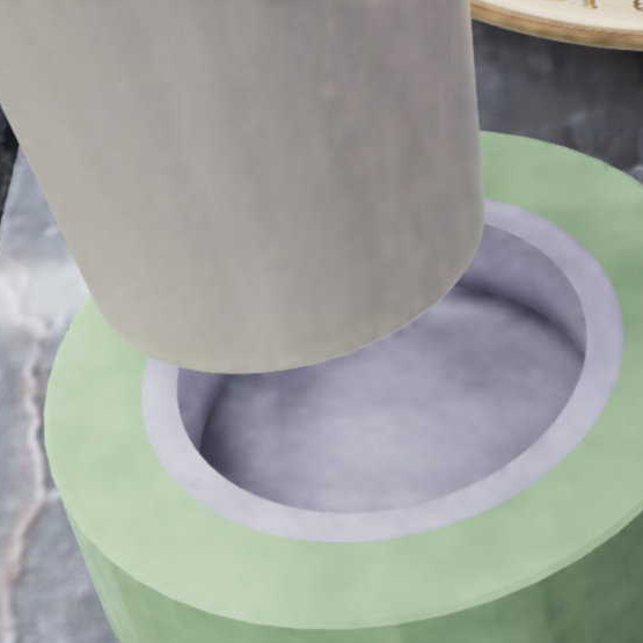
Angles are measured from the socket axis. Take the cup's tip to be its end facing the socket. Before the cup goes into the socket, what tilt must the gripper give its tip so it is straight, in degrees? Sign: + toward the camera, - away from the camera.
-7°
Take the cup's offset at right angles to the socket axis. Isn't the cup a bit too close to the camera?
No
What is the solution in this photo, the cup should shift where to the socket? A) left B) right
B
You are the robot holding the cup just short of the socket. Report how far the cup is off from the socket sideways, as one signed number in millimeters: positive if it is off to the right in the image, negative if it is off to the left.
-9 mm
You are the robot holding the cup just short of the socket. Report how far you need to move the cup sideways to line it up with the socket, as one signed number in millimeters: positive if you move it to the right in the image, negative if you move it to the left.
+9 mm
